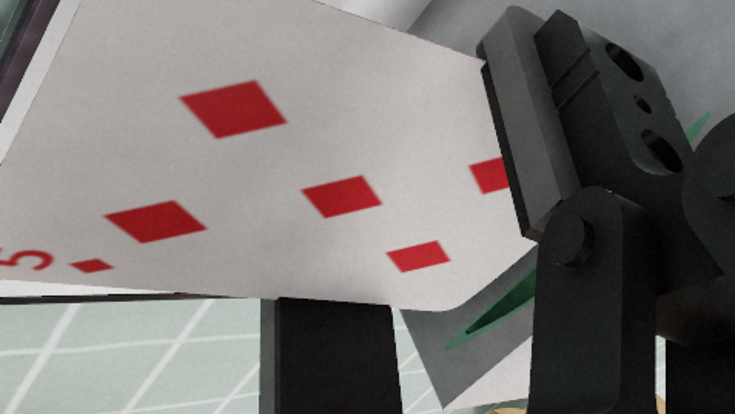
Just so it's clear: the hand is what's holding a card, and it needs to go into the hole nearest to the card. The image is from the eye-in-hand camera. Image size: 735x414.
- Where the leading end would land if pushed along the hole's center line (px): (566, 230)
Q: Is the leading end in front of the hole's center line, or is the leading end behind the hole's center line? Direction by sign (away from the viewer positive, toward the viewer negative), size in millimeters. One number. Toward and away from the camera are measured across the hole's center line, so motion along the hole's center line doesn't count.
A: +0.6
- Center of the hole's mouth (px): (567, 255)
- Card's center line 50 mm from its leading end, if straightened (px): (307, 217)
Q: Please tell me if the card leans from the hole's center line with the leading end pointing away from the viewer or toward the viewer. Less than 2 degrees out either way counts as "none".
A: Toward
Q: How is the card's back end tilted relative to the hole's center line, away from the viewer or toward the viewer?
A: Away
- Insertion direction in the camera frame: [0.67, 0.04, 0.74]
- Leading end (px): (546, 229)
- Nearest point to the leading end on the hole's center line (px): (547, 255)
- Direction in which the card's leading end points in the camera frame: [0.71, 0.13, 0.69]
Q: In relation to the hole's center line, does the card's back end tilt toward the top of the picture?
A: Yes
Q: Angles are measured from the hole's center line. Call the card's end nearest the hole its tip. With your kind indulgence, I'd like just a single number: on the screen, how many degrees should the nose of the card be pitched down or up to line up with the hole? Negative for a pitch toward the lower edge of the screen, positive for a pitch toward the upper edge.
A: +5°
